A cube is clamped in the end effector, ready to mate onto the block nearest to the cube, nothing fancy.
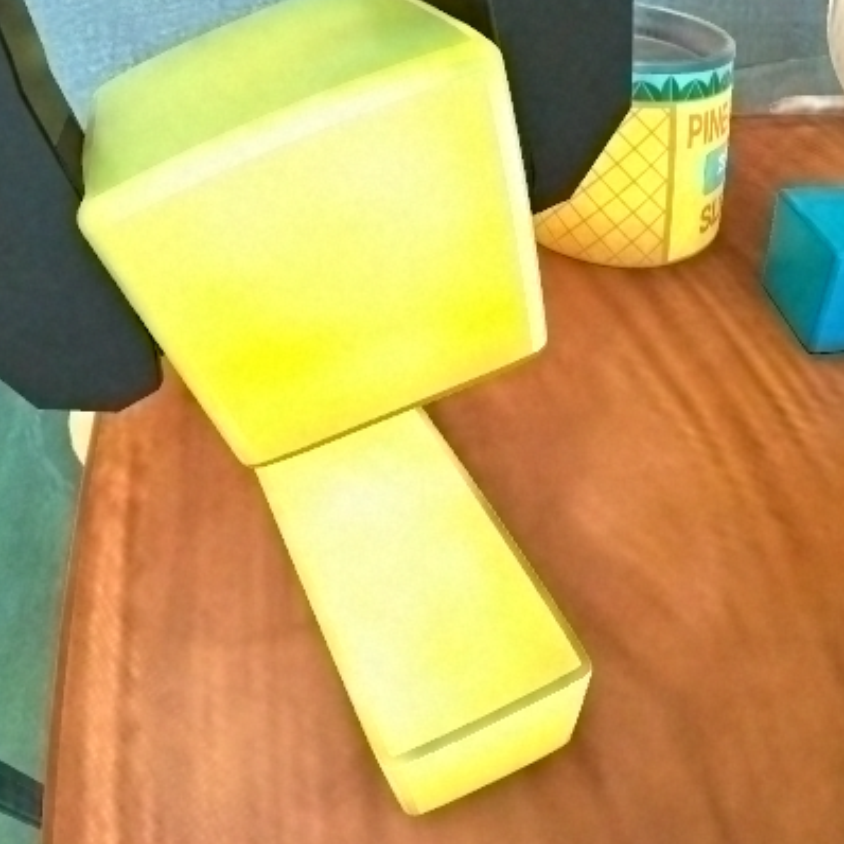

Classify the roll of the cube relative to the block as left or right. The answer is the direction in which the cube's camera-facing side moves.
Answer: left

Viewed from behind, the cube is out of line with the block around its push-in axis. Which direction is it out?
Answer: Clockwise

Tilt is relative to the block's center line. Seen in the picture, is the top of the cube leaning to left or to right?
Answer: left

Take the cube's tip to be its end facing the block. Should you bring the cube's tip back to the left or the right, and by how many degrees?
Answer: The left, 6.3°

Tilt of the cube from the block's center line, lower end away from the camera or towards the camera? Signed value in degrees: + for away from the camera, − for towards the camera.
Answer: +3.3

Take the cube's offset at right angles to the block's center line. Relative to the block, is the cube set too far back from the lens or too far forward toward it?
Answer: Too far back from the lens, 0.6 mm.

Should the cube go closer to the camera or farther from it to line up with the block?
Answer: Closer

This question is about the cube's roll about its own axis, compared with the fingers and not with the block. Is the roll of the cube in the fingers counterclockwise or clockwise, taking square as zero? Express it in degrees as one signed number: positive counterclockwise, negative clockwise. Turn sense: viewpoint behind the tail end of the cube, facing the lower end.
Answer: -6.7

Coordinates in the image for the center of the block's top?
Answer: (394, 535)

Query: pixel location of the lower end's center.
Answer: (357, 320)

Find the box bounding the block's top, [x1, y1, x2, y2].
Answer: [241, 370, 601, 775]

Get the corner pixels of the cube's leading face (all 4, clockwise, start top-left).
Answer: (208, 297), (438, 201), (557, 358), (247, 485)

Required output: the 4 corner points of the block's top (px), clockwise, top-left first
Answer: (241, 436), (397, 370), (601, 669), (382, 775)

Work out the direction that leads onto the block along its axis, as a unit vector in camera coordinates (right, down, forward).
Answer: [0.24, 0.63, 0.74]

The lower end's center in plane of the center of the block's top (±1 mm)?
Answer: no

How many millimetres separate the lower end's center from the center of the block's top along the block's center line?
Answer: 36.5 mm

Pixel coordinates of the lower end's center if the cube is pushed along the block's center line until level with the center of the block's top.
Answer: (404, 529)

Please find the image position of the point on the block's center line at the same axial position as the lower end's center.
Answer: (343, 327)
